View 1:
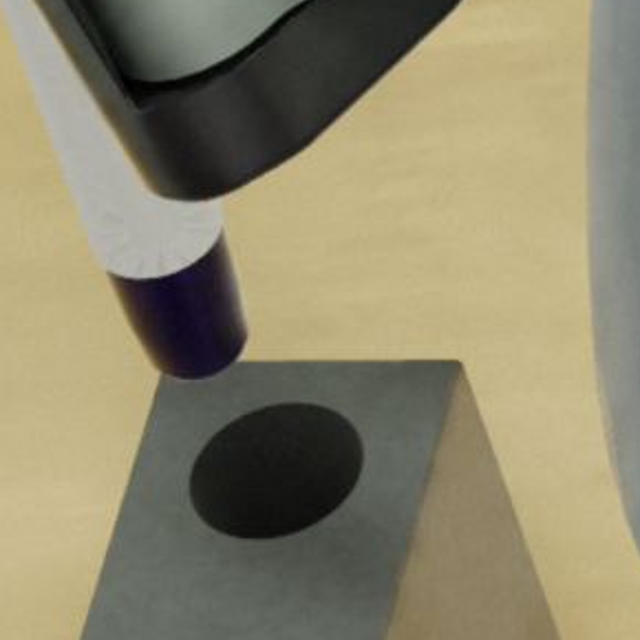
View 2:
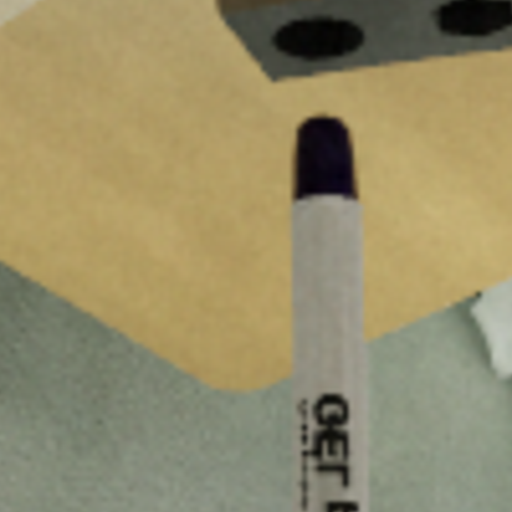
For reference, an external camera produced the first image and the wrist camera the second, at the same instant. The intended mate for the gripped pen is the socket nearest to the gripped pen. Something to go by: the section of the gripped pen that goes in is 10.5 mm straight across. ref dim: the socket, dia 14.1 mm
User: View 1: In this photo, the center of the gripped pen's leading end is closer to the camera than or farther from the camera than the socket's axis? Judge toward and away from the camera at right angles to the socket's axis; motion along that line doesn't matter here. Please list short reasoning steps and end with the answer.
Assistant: View 1: leading end at (203, 357), socket at (276, 470)
View 2: leading end at (322, 119), socket at (318, 39)
Let g be the gap along the axis, d the offset away from view 1's camera, and s the offset to the right in view 1
s ≈ -2.1 mm
In view 1 it looks 10.1 mm out along the axis: 0.7 g + 0.71 d = 10.1
In view 2 it looks -0.2 mm across the axis (right is positive): -0.73 d - 0.68 s = -0.2
Solving: g = 12.2 mm, d = 2.2 mm
Answer: farther
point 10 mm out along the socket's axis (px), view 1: (243, 385)
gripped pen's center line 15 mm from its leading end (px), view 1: (155, 222)
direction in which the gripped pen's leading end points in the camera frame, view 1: [0.23, 0.68, 0.70]
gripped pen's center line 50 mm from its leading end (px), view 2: (329, 446)
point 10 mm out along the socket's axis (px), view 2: (322, 97)
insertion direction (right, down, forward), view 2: [0.01, -0.99, 0.10]
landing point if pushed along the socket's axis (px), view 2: (318, 48)
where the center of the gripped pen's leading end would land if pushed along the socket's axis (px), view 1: (244, 461)
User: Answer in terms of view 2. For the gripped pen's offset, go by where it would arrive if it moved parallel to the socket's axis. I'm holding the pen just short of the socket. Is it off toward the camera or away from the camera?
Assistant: It's off away from the camera.
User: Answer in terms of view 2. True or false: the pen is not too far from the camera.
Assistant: False
